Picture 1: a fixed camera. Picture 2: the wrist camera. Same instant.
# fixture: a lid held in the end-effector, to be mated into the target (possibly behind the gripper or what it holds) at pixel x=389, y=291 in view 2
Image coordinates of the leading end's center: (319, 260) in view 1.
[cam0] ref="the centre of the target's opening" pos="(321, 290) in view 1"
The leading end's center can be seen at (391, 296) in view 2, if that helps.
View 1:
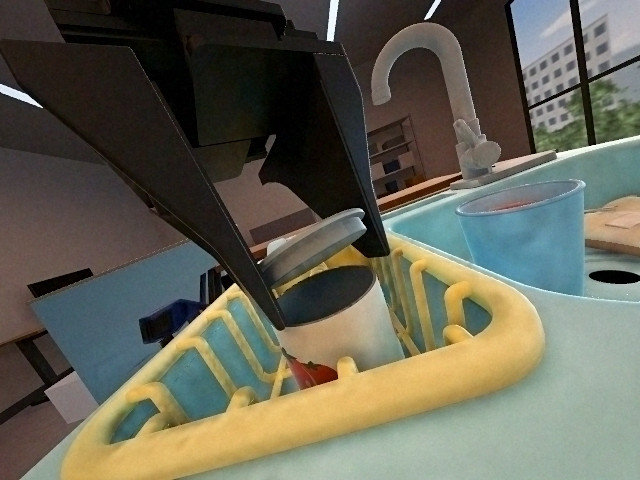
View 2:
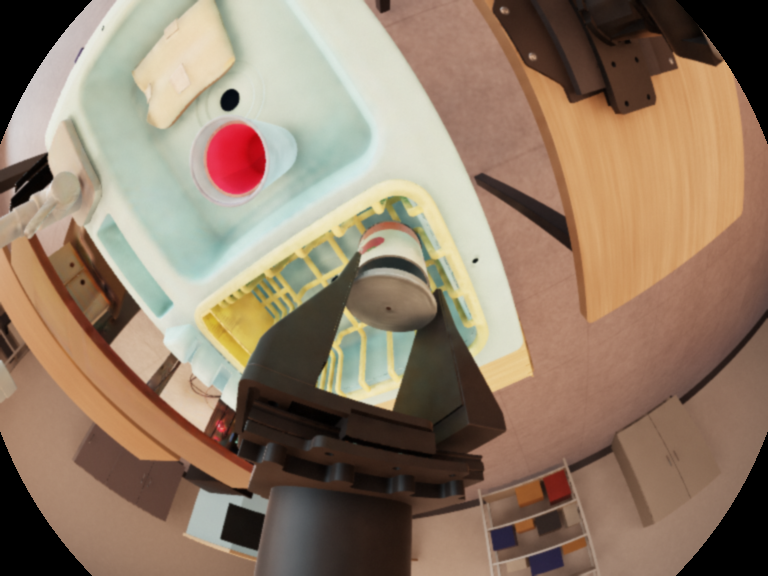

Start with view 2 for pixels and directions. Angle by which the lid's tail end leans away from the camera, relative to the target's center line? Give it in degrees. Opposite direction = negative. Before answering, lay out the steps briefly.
If it were straight, the lid would be seen about 33° from end-on
It's seen about 53° from end-on
Its tail end leans 53 - 33 = 20° further from the camera, so its leading end points nearer to the camera
Answer: 20
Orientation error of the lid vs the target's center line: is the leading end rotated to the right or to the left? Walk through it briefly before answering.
Leading end at (391, 296)
10 mm back along its center line: (388, 312)
If it were straight, that would be at (391, 307)
The difference has a component of 3.8 px to the left
At about 2.11 px/mm, that's 3.8 / 2.11 = 1.8 mm
Its tail end leans asin(1.8 / 10) = 10° that way, so its leading end points to the right
Answer: right
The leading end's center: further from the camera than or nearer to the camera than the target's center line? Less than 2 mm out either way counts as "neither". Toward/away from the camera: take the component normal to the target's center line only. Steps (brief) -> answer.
View 2: leading end at (391, 296), target at (389, 291)
View 1: leading end at (319, 260), target at (321, 290)
Let g be the gap along the axis, d the offset away from view 2's camera, and s the offset to the right in view 2
s ≈ 0.8 mm
In view 2 it looks 2.4 mm out along the axis: 0.52 g + 0.85 d = 2.4
In view 1 it looks 10.1 mm out along the axis: 0.92 g + 0.23 d - 0.31 s = 10.1
Solving: g = 12.4 mm, d = -4.8 mm
Answer: nearer
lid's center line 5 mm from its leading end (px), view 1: (312, 249)
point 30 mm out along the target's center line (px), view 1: (292, 219)
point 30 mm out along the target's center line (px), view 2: (390, 325)
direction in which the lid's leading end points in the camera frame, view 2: [0.17, -0.76, 0.62]
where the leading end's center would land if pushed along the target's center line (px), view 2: (391, 283)
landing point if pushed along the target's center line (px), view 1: (330, 290)
